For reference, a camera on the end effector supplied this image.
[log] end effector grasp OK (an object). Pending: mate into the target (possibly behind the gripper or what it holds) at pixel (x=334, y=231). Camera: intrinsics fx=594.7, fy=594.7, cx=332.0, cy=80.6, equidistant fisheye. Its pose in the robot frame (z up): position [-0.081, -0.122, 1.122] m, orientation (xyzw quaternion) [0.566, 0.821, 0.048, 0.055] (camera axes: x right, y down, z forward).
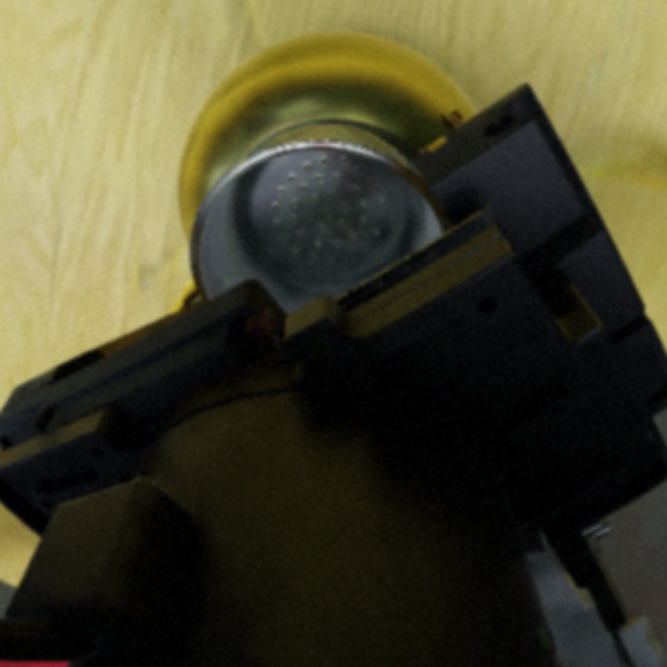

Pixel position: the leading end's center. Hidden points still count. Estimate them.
[327, 213]
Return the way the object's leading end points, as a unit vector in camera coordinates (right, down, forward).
[0.03, -0.14, 0.99]
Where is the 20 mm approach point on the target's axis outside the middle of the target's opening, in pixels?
[332, 255]
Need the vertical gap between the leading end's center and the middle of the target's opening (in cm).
0.2
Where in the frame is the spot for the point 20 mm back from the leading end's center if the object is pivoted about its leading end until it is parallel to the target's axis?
[324, 235]
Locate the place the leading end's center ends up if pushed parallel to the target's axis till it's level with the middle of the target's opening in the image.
[327, 211]
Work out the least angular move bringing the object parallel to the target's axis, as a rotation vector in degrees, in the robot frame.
[0, 0, 0]
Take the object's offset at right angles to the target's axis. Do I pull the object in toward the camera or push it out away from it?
Push it out away from the camera, 7 mm.
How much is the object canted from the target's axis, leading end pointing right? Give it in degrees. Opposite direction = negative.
0
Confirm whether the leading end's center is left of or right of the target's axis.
Left
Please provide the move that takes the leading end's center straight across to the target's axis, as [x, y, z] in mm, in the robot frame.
[6.1, 4.8, 0.0]
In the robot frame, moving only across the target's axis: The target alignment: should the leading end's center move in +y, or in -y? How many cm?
0.5 cm +y
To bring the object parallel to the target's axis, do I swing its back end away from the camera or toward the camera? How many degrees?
0°
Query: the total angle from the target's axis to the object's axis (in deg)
0
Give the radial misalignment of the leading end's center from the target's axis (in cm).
0.8
